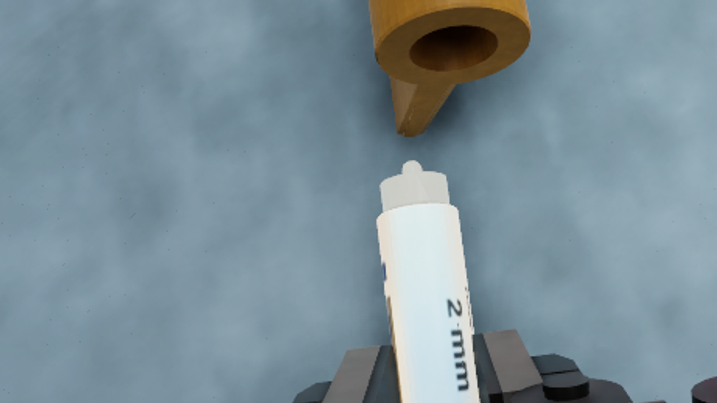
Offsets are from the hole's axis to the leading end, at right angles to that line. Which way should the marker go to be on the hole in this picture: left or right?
right

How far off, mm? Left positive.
9.6 mm

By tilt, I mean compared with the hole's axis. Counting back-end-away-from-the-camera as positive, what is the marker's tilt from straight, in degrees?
5 degrees

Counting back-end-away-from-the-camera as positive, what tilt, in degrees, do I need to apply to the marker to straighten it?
-5 degrees

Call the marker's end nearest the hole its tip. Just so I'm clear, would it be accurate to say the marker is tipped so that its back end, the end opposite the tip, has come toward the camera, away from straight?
No

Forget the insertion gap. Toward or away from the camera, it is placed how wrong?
Too far away from the camera

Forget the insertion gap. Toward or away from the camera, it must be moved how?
Toward the camera
